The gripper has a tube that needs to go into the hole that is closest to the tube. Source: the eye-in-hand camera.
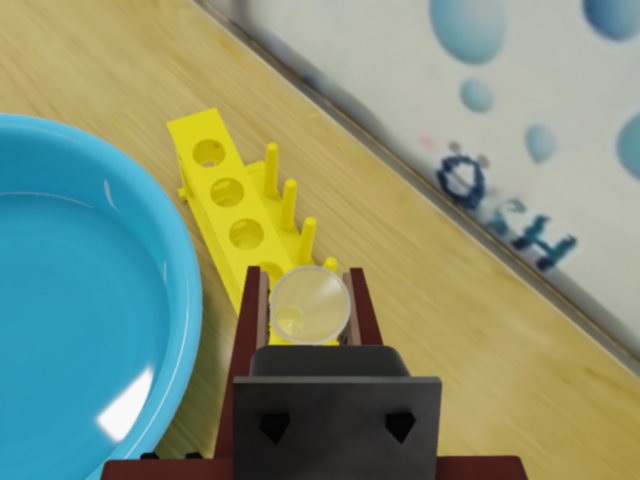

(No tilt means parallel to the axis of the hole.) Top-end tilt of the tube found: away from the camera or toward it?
The top end is tilted 15.0° toward the camera.
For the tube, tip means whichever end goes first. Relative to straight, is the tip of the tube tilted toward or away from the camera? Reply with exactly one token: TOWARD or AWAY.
AWAY
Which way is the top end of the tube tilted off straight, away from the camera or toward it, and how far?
Toward the camera, 15.0 degrees
